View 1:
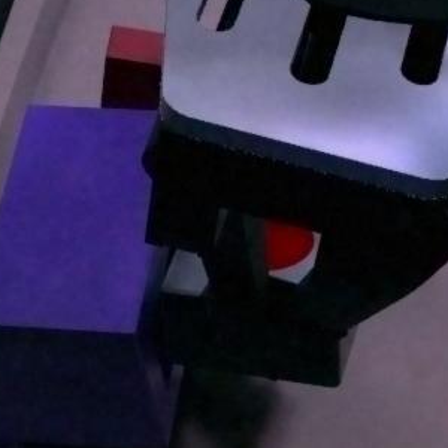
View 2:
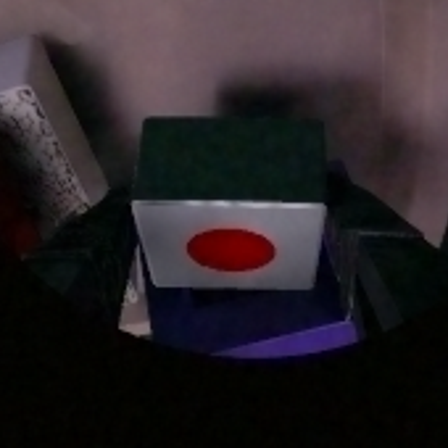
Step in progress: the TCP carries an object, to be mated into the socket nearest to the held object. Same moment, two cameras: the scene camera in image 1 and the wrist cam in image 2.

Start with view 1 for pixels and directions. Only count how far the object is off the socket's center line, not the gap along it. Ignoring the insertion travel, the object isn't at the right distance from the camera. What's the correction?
Bring it closer to the camera.

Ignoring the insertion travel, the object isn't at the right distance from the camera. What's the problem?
It's too far from the camera.

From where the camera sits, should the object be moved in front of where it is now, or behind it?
in front

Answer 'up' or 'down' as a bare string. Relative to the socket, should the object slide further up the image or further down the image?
down

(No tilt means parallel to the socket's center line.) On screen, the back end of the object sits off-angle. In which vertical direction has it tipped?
Down

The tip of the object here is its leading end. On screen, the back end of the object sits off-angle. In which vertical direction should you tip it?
Up

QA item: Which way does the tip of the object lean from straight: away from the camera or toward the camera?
The tip leans 2° away from the camera.

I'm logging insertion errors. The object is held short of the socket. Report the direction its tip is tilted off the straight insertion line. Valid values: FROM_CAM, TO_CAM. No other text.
FROM_CAM

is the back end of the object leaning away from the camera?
no
